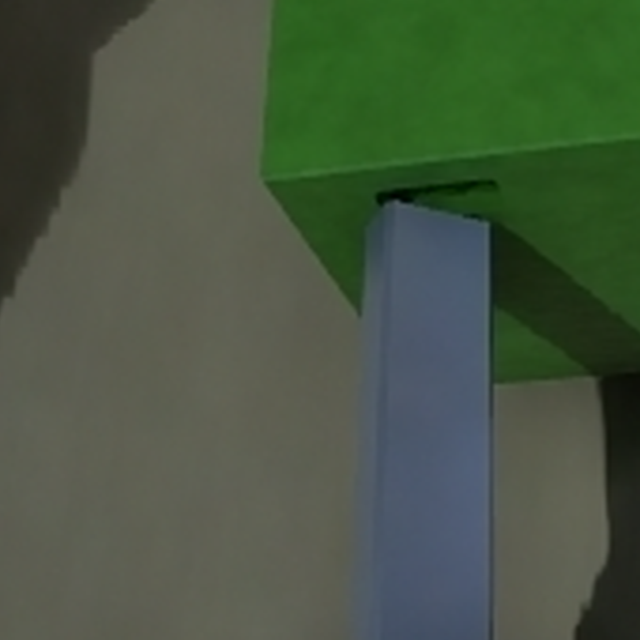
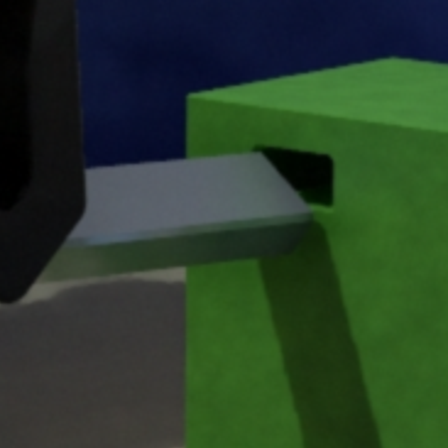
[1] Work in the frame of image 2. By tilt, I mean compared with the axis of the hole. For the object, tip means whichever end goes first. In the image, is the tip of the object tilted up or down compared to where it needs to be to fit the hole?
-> down
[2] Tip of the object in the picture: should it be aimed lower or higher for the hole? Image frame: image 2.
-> higher
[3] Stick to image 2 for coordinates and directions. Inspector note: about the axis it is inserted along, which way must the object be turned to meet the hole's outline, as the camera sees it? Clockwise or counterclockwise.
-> counterclockwise
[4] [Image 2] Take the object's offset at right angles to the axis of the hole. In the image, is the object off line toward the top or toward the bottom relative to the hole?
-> Toward the bottom
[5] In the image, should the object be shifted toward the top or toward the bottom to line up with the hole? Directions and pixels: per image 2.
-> Toward the top
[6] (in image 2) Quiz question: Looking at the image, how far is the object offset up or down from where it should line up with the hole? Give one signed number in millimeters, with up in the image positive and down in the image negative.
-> -2.2 mm
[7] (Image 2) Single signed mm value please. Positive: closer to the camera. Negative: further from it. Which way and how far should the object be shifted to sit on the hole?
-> 2.3
